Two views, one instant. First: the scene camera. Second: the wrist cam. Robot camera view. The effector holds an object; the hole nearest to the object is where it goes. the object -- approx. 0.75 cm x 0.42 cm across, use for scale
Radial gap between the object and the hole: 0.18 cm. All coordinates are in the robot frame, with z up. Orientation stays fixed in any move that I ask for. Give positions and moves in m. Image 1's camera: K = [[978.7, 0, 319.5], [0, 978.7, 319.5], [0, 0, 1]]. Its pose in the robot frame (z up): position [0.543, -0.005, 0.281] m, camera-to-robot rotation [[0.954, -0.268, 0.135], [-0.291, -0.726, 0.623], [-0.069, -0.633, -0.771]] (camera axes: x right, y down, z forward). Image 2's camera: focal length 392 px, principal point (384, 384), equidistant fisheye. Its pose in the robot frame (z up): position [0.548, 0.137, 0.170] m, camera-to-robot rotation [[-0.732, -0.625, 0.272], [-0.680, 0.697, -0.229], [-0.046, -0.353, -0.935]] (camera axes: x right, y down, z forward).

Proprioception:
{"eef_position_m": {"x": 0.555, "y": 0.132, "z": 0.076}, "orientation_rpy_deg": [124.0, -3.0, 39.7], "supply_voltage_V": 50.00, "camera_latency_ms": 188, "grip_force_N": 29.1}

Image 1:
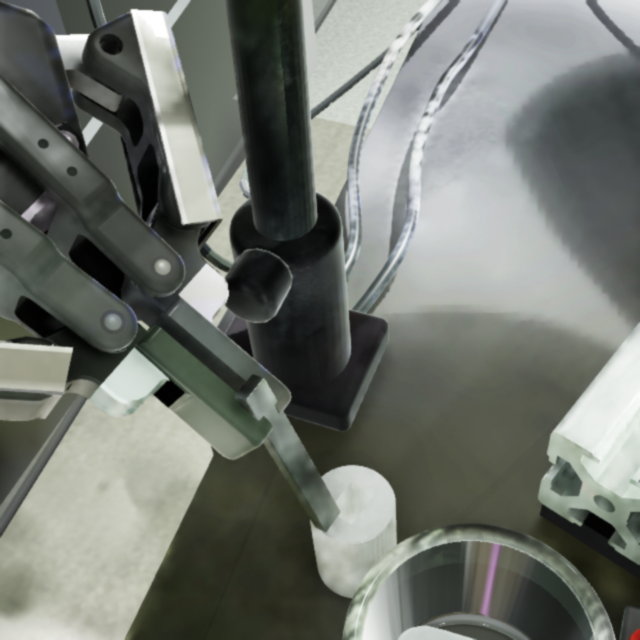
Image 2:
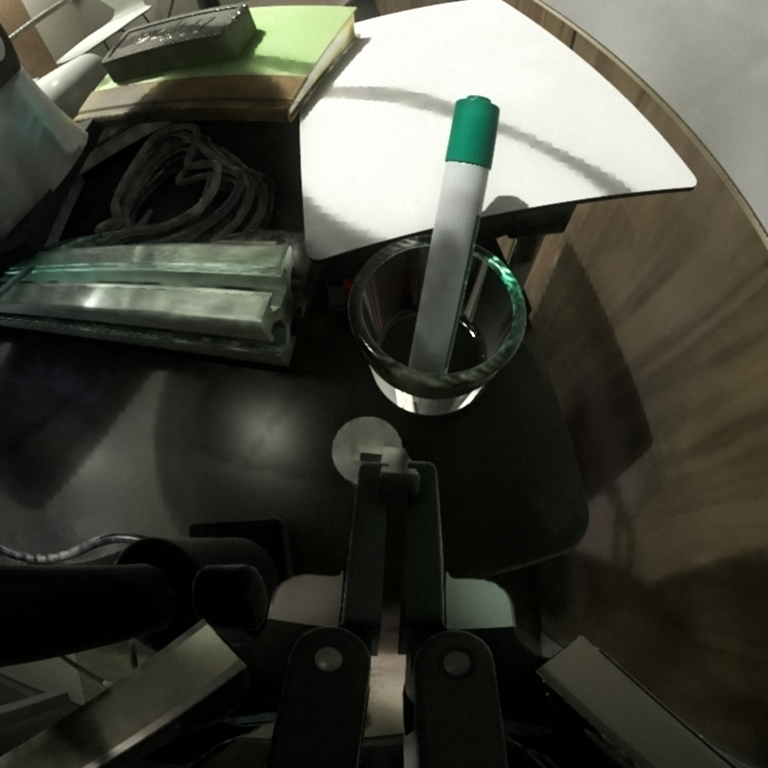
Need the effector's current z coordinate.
0.076
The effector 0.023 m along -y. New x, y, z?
{"x": 0.555, "y": 0.109, "z": 0.076}
